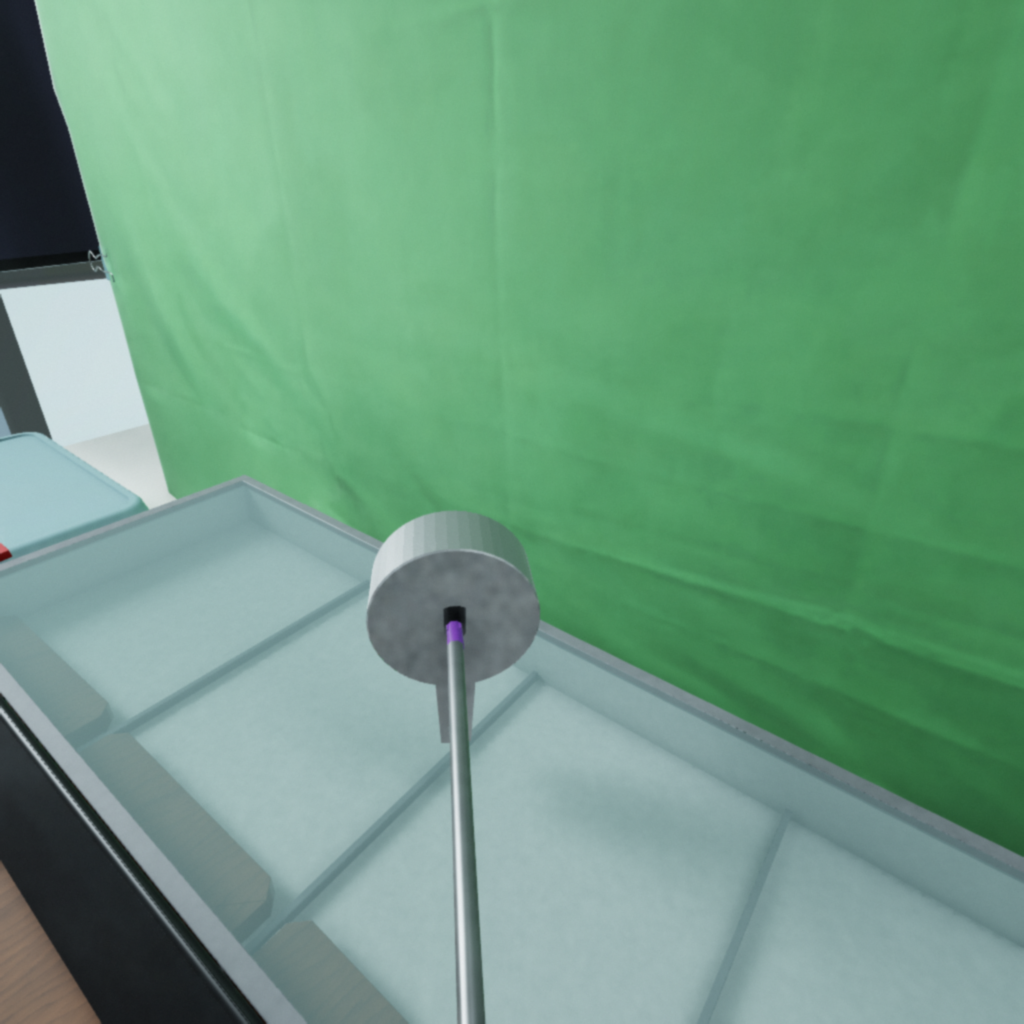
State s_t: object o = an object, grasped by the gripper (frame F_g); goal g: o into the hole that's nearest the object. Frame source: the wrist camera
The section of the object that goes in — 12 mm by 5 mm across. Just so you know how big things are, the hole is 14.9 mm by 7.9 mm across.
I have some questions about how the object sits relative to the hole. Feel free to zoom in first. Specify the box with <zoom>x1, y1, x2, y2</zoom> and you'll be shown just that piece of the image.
<zoom>320, 490, 560, 730</zoom>
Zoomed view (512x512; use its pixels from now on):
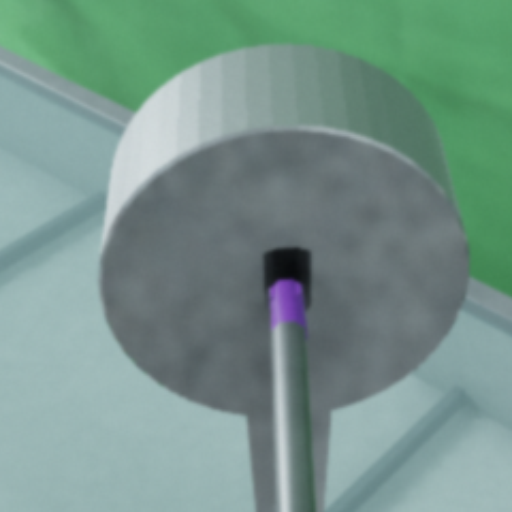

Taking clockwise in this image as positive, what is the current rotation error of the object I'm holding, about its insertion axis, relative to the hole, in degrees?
-5.3°

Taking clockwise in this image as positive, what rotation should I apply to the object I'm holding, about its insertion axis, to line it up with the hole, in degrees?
+5.3°

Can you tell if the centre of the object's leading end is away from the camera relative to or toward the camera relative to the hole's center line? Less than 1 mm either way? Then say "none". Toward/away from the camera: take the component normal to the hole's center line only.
toward

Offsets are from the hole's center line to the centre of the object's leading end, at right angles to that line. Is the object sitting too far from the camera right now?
No

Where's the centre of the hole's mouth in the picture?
(287, 283)

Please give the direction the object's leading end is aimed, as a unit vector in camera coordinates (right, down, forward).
[-0.11, -0.49, 0.86]

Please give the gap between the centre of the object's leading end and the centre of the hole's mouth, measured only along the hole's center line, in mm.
12.2 mm

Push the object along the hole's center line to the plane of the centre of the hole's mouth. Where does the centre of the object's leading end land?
(285, 257)
